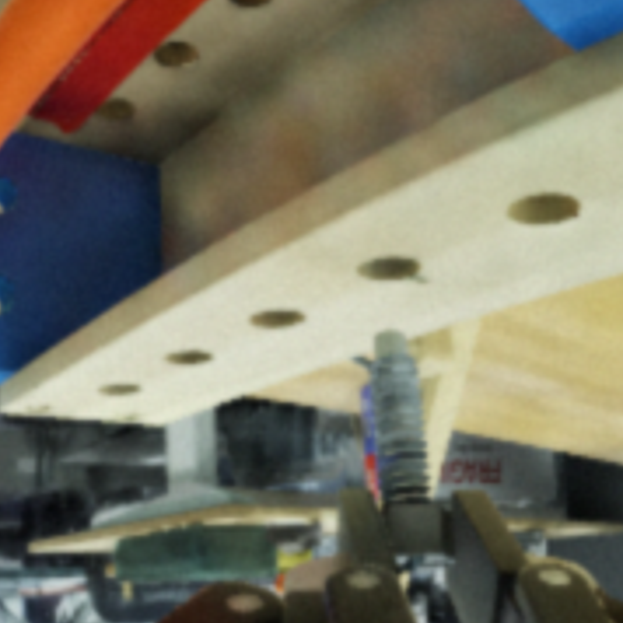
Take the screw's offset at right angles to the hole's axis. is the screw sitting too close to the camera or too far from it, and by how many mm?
too far from the camera, 4.1 mm
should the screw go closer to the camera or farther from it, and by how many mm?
closer to the camera, 4.1 mm
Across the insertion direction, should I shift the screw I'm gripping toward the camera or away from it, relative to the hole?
I should shift it toward the camera.
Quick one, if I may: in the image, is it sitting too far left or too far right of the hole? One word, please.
left
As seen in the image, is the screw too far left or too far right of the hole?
Too far left
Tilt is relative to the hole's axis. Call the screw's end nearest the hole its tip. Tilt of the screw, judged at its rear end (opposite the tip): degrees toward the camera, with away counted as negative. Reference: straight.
10°
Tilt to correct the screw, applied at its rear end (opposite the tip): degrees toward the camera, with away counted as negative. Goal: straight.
-10°
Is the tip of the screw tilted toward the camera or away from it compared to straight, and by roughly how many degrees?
Away from the camera, 10°
